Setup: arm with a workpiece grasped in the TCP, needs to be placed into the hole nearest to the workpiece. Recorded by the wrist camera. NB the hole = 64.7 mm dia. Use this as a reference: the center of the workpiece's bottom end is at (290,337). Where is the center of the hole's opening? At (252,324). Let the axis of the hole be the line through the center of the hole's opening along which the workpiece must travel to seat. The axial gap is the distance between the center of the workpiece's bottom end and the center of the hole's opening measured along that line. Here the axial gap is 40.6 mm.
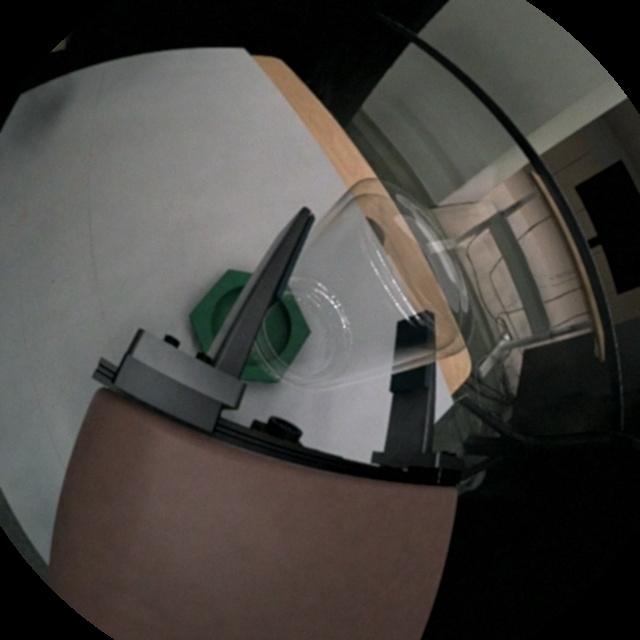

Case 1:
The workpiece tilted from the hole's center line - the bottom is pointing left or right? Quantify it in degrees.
12.2 degrees left
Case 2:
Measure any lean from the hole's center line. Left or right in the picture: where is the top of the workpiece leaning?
Right
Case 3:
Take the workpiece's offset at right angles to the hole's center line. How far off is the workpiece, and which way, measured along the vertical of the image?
17 mm toward the bottom
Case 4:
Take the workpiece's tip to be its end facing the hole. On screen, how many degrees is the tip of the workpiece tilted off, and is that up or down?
7.7°, down
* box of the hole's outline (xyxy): [210, 285, 291, 365]
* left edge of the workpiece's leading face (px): (245,329)
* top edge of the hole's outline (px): (255,285)
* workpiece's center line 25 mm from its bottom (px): (313,324)
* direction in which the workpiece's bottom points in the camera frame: [-0.59, 0.35, 0.73]
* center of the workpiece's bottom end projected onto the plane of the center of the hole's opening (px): (274,347)
